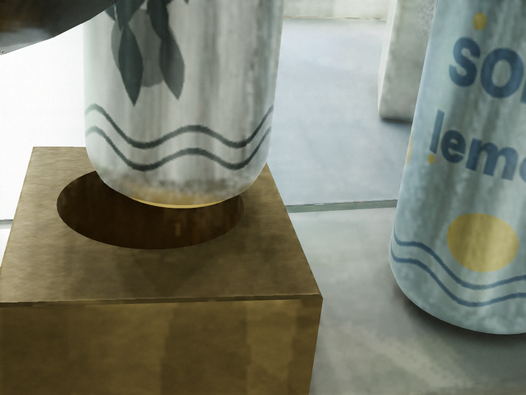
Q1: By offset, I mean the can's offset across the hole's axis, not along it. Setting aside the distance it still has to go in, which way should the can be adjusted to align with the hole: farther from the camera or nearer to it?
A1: Nearer

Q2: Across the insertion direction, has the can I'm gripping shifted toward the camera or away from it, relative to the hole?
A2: It has shifted away from the camera.

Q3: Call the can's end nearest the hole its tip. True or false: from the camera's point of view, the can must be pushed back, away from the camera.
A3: False

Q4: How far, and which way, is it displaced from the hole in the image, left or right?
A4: 7 mm right

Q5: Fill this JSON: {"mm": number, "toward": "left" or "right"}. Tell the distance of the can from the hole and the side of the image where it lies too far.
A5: {"mm": 7, "toward": "right"}

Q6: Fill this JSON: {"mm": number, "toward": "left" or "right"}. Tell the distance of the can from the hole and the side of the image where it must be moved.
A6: {"mm": 7, "toward": "left"}
